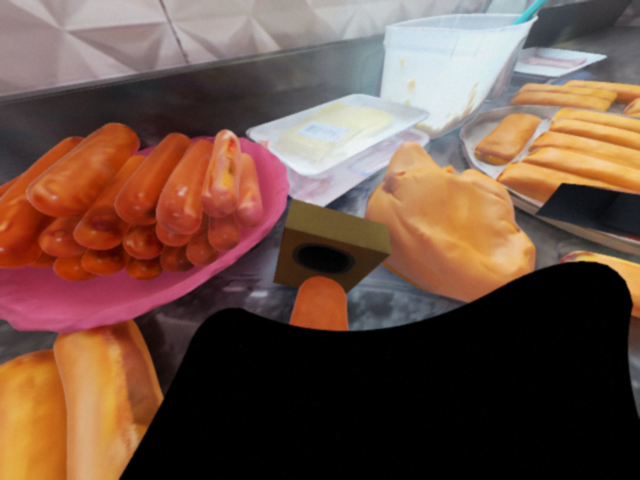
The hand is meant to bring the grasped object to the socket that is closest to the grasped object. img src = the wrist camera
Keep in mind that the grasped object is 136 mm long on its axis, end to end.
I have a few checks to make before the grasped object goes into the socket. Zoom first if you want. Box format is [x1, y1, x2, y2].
[260, 220, 370, 330]
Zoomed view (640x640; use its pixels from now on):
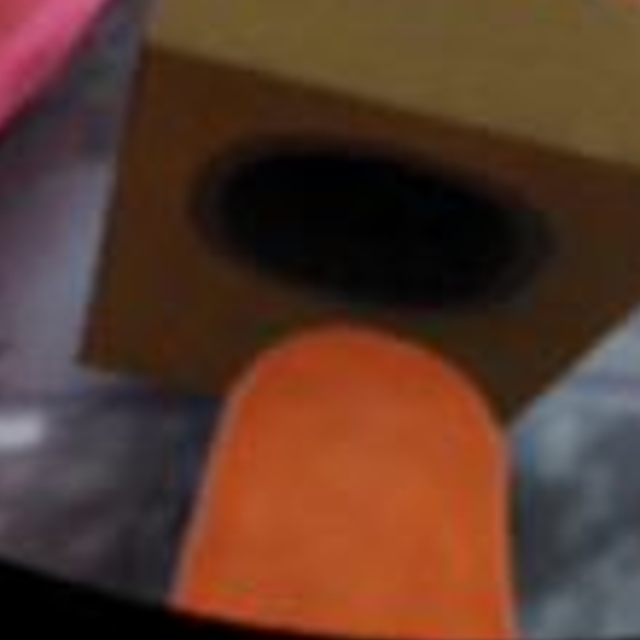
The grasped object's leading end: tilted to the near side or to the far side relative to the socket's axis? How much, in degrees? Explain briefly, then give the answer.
If it were straight, the grasped object would be seen about 64° from end-on
It's seen about 63° from end-on
Its rear end leans 64 - 63 = 1° to the near side, so its leading end points to the far side
Answer: 1° to the far side
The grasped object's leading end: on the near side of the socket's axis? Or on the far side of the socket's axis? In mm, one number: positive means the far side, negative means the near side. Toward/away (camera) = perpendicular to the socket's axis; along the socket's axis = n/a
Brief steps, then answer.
Leading end at (364, 343), socket at (367, 234)
Gap along the axis ≈ 7.6 mm
Pushed straight in, it lands at (371, 272)
Its miss has a component of 37.7 px to the far side
Scale that way ≈ 5.36 px/mm
Offset = 37.7 / 5.36 = 7.0 mm
Answer: 7.0
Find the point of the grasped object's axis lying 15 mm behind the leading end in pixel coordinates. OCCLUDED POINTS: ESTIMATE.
(350, 503)
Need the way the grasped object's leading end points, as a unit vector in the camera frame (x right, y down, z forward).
[0.09, -0.78, 0.62]
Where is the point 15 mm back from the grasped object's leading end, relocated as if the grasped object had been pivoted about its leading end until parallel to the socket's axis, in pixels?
(348, 504)
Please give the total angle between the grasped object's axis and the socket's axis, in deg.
1
